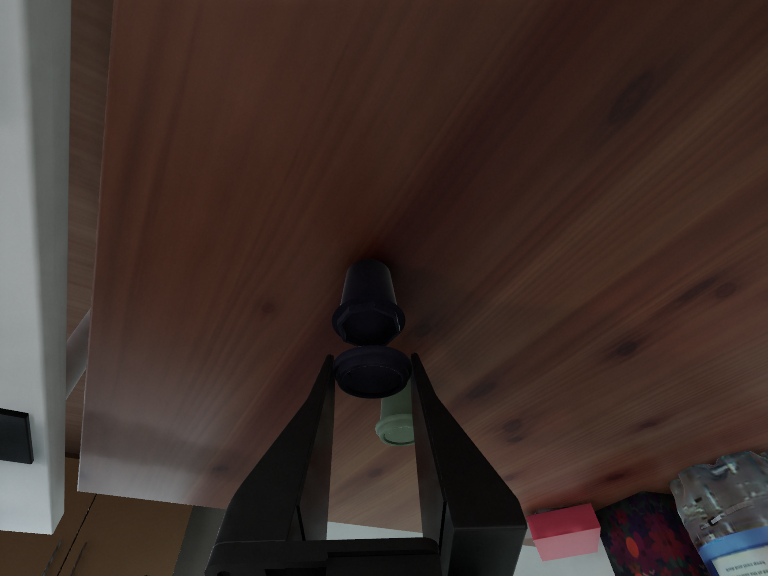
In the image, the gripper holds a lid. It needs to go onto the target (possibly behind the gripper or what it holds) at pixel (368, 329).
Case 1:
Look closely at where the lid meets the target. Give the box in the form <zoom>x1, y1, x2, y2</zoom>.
<zoom>310, 270, 430, 390</zoom>
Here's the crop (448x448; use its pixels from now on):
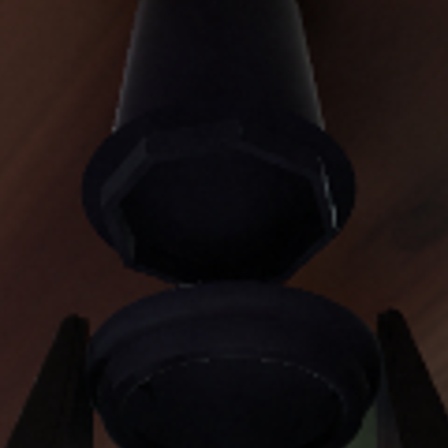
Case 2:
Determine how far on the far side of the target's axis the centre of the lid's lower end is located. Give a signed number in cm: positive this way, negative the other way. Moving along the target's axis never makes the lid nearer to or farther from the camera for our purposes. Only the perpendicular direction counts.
0.5
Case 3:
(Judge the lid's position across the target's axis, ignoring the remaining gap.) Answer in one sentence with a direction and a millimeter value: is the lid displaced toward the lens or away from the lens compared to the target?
It is displaced 5 mm away from the lens.
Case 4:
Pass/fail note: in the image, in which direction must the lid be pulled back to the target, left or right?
Left
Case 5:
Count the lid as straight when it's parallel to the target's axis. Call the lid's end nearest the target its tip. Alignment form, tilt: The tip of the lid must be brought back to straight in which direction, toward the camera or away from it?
The tip must be brought back 3° away from the camera.
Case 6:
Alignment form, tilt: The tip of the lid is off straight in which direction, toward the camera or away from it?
The tip is off straight by 3° toward the camera.
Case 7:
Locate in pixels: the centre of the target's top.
[218, 222]
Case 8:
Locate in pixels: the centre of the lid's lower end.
[233, 366]
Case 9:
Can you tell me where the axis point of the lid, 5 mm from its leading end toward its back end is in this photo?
[233, 403]
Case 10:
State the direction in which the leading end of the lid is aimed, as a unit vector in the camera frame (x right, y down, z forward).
[-0.02, -0.73, 0.69]
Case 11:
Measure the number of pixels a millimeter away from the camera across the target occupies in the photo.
5.1
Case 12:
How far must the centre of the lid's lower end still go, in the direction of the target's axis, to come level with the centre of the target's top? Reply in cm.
1.8 cm
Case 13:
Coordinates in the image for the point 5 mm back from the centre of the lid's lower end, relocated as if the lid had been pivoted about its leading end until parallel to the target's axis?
[234, 401]
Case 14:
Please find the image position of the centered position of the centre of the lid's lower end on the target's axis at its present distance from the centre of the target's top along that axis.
[219, 341]
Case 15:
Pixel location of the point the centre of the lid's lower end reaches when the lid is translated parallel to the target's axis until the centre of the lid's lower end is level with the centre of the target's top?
[231, 247]
